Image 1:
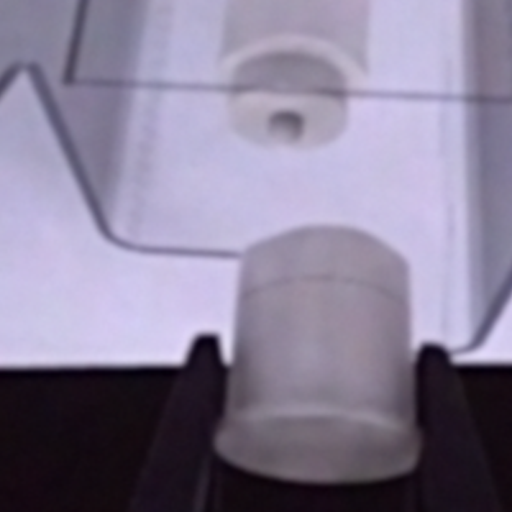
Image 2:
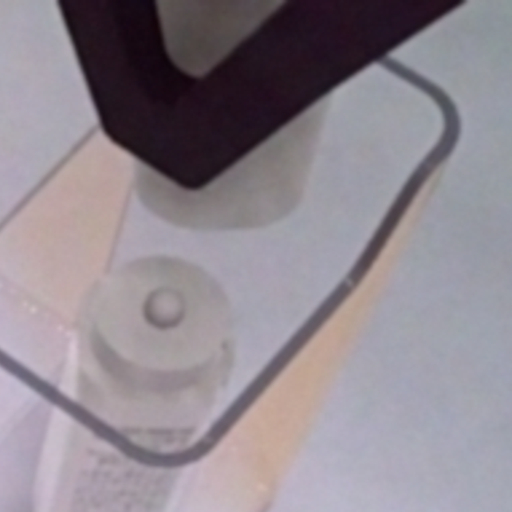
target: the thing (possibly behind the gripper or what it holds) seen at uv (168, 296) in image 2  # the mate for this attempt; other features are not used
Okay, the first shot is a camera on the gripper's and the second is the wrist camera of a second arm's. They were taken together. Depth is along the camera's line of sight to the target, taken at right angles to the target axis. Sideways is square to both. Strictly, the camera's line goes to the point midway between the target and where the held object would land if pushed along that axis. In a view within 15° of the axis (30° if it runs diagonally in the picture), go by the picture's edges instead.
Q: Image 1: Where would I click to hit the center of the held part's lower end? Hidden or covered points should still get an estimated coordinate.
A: (323, 269)
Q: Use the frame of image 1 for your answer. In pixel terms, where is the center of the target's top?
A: (285, 141)
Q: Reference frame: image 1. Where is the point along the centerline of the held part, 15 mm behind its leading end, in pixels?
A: (320, 368)
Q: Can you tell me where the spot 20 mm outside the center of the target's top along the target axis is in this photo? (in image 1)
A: (276, 261)
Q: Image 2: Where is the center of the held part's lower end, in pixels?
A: (218, 162)
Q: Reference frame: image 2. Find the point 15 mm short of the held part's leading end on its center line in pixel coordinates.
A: (234, 80)
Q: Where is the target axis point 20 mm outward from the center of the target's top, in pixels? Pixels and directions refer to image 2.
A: (197, 210)
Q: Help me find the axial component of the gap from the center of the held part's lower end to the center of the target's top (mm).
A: 21.6
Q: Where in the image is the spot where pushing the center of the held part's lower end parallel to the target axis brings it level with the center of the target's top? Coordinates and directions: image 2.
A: (186, 258)
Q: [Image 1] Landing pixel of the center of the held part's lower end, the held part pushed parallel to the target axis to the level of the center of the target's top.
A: (330, 137)
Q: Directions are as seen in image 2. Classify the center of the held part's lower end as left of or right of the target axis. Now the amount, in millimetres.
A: 0.6 mm right
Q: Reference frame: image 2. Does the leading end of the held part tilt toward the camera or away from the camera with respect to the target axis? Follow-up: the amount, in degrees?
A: 3° toward
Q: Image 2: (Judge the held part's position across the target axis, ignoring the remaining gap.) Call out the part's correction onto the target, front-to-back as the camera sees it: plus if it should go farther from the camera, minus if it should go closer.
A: -7.0 mm
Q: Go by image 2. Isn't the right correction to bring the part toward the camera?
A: Yes
